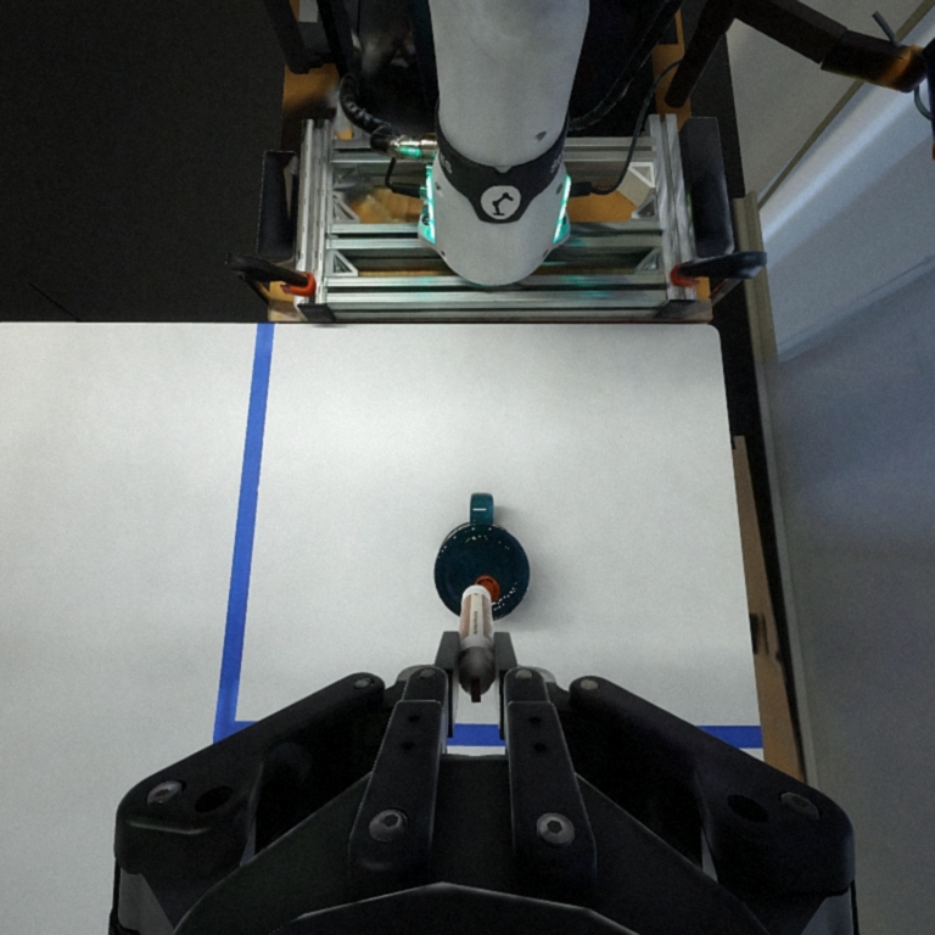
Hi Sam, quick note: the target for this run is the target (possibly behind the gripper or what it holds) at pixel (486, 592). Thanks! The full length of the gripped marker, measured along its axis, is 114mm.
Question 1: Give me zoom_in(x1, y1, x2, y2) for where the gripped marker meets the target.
zoom_in(420, 530, 550, 660)
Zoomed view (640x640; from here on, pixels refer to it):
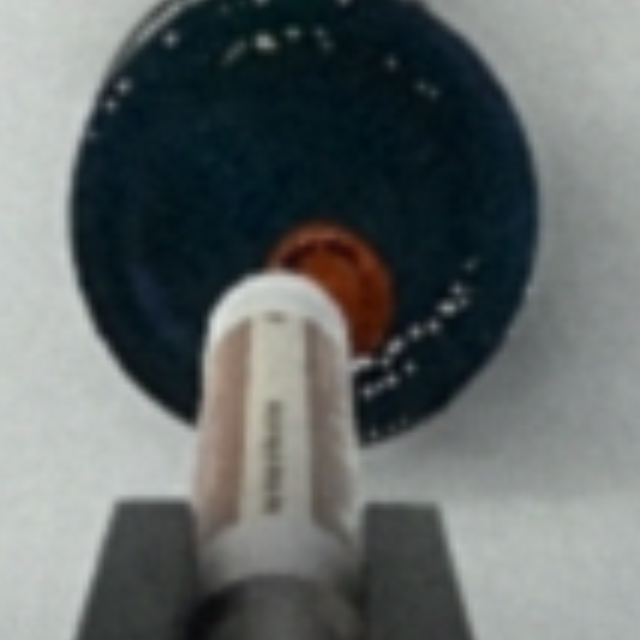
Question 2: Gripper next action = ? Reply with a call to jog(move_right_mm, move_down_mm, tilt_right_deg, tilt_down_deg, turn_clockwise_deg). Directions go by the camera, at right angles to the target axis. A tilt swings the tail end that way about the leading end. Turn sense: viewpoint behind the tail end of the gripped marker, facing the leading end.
jog(7.1, -2.3, 1, -5, 0)
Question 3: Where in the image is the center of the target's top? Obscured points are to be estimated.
[328, 309]
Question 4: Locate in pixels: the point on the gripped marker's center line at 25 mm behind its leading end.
[277, 405]
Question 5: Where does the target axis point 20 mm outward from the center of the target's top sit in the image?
[336, 340]
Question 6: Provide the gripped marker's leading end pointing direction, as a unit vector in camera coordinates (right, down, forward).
[0.03, 0.07, 1.00]
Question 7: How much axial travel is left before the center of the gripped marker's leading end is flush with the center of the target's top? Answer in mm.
Hard to tell from nearly end-on: about 0 to 22 mm. A side view would settle it.
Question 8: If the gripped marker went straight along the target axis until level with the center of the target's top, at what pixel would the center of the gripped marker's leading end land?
[276, 327]
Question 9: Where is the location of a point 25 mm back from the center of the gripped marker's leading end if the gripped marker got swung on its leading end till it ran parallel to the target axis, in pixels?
[282, 387]
